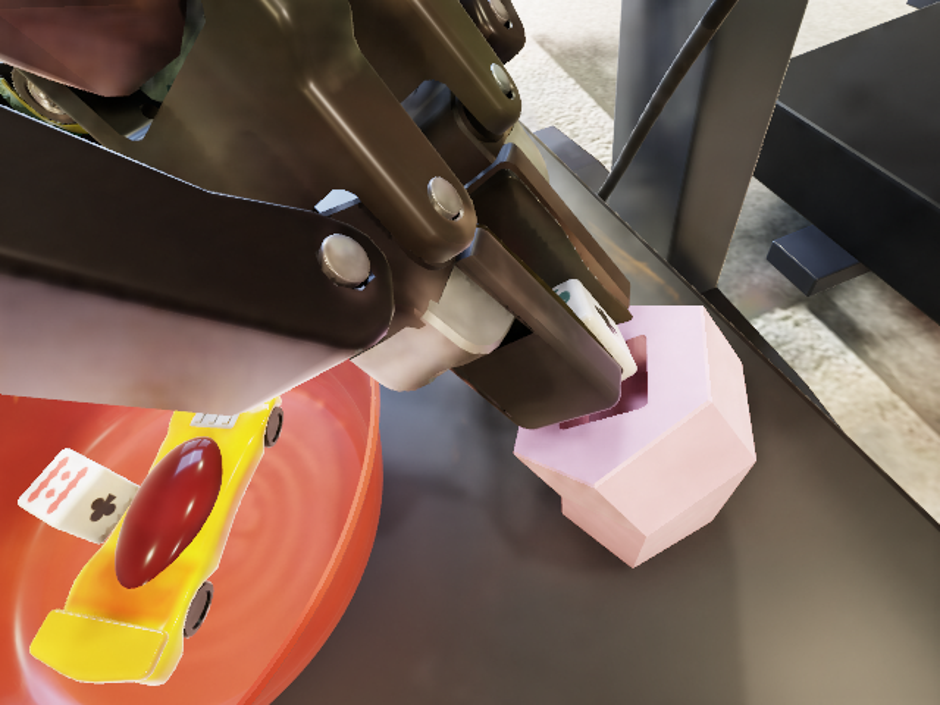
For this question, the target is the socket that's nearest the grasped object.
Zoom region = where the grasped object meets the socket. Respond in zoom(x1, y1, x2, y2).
zoom(480, 290, 680, 490)
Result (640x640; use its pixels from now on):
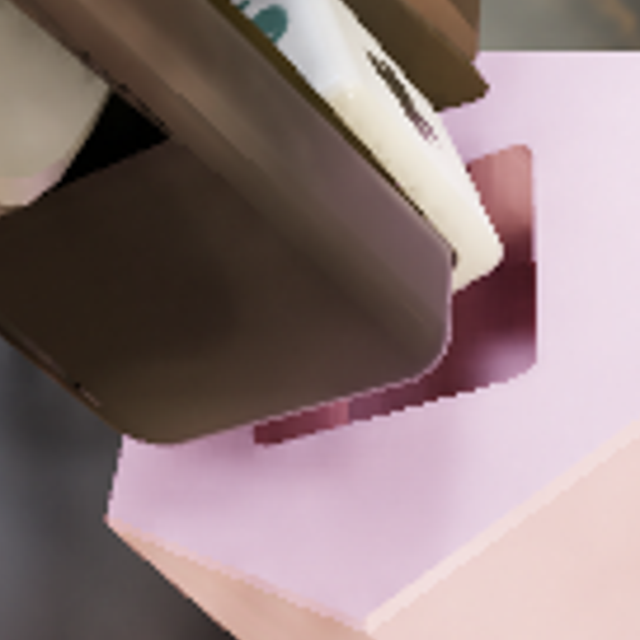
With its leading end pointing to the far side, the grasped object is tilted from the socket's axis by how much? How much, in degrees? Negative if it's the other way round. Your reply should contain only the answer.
-1
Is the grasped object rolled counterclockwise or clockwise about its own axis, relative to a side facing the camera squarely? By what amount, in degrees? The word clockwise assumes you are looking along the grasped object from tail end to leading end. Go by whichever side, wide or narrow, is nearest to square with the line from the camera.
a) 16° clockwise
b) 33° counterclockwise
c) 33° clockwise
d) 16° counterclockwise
a
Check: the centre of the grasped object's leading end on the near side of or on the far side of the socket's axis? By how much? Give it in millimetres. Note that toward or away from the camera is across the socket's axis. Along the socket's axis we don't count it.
2 mm to the far side
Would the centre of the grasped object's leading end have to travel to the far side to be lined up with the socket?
No
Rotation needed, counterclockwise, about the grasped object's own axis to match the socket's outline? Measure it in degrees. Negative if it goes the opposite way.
-18
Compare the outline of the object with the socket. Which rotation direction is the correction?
Clockwise
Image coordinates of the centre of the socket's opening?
(392,293)
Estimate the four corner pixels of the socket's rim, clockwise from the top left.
(278,231), (539,135), (536,372), (243,453)
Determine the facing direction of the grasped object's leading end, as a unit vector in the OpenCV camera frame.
[0.66, 0.62, 0.43]
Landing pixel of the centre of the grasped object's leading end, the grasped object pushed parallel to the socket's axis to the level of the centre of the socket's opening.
(378,277)
